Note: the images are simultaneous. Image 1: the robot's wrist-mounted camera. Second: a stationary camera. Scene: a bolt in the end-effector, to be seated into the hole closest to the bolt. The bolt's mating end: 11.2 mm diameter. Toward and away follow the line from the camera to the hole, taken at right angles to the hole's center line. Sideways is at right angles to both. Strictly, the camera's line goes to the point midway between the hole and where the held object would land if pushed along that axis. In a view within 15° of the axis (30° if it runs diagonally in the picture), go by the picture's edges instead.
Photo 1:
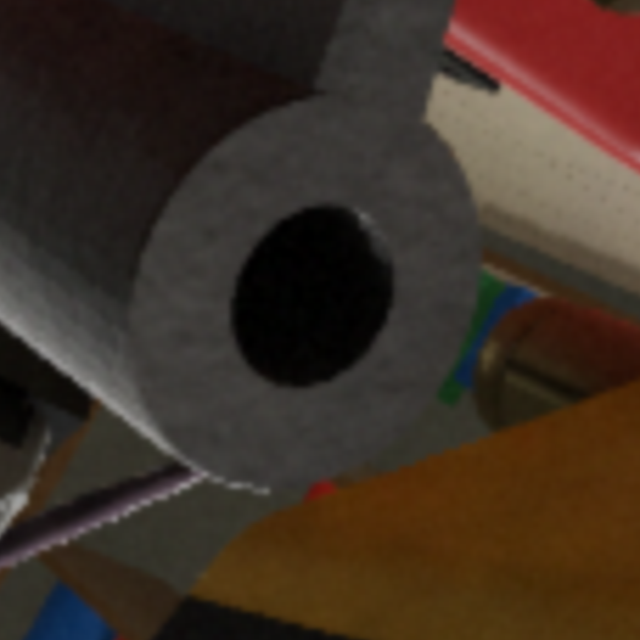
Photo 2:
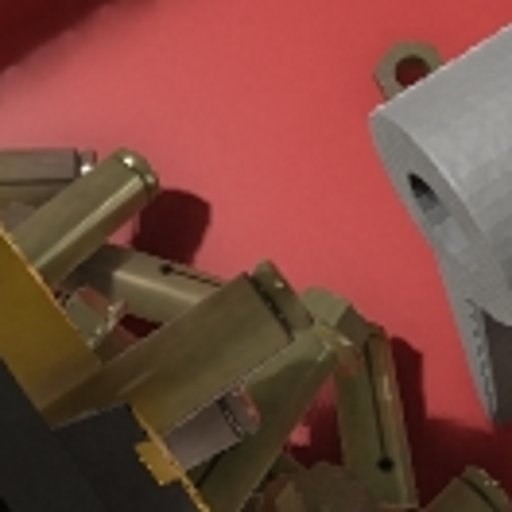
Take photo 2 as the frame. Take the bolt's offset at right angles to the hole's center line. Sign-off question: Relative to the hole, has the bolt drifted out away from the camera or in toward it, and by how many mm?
Out away from the camera, 3.9 mm

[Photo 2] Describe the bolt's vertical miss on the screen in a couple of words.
Too far up

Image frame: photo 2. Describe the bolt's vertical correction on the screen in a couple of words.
Move it down

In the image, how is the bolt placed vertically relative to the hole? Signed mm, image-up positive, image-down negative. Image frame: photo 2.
+3.2 mm
